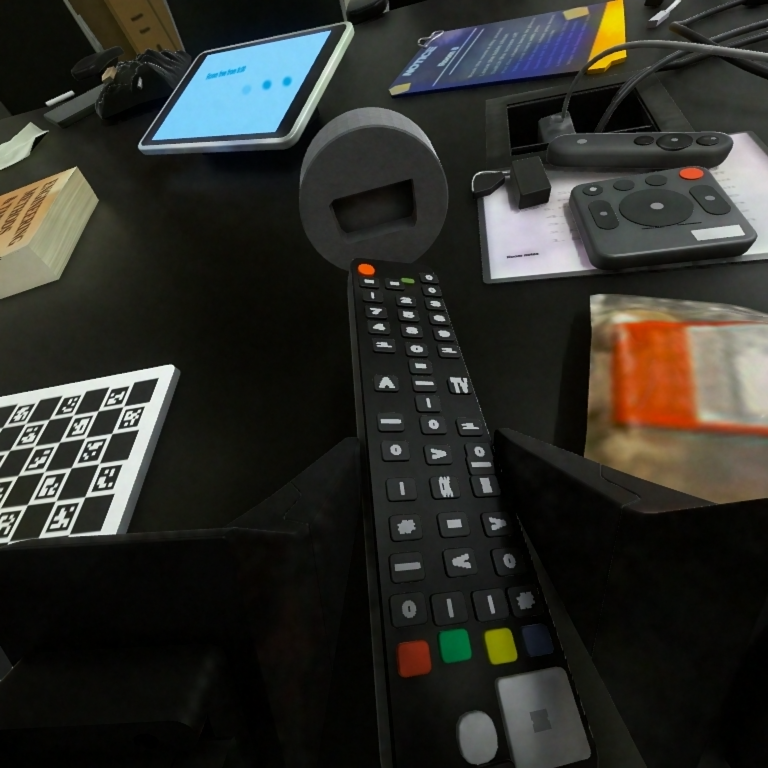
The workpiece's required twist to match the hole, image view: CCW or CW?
CCW
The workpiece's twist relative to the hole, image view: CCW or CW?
CW
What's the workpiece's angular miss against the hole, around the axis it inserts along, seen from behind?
24 degrees clockwise
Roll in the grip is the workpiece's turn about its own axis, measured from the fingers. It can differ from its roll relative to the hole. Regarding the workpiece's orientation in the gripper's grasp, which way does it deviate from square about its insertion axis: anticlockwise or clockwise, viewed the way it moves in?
Clockwise
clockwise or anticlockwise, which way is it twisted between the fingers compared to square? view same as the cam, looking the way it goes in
clockwise
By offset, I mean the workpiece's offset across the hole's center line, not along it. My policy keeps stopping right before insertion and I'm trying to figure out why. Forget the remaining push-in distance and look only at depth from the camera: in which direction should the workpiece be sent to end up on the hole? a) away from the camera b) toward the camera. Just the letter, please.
b
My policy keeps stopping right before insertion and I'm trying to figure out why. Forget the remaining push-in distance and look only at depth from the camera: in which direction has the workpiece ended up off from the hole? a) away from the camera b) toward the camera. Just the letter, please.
a
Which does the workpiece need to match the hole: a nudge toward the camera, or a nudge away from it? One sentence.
It needs a nudge toward the camera.
